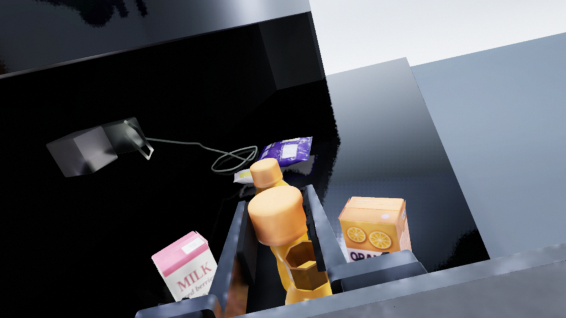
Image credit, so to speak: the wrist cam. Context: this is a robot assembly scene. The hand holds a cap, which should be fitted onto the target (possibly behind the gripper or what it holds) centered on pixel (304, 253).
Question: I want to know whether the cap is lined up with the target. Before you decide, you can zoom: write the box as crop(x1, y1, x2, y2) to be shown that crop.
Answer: crop(220, 170, 350, 300)
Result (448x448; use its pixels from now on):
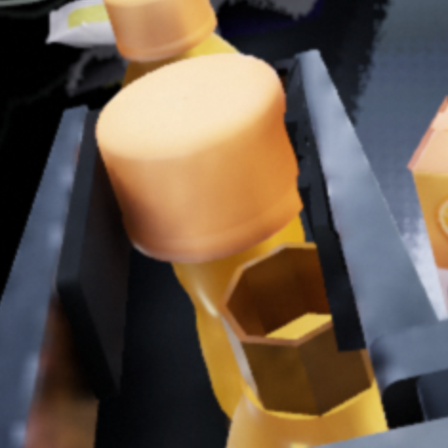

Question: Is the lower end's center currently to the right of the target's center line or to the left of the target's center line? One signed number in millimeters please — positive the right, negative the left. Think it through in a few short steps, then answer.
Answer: Lower end at [218, 199], target at [289, 289]
Gap along the axis ≈ 21.3 mm
Pushed straight on, it lands at [252, 300]
Its miss has a component of 39.2 px to the left
Scale that way ≈ 5.93 px/mm
Offset = 39.2 / 5.93 = 6.6 mm
=> -6.6

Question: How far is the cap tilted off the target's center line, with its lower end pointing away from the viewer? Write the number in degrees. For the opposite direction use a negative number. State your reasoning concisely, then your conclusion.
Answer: If it were straight, the cap would be seen about 56° from end-on
It's seen about 57° from end-on
Its upper end leans 57 - 56 = 1° away from the viewer, so its lower end points toward the viewer
=> -1
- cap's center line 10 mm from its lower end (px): [201, 147]
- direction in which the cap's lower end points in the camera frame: [0.27, 0.90, 0.35]
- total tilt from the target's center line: 1°
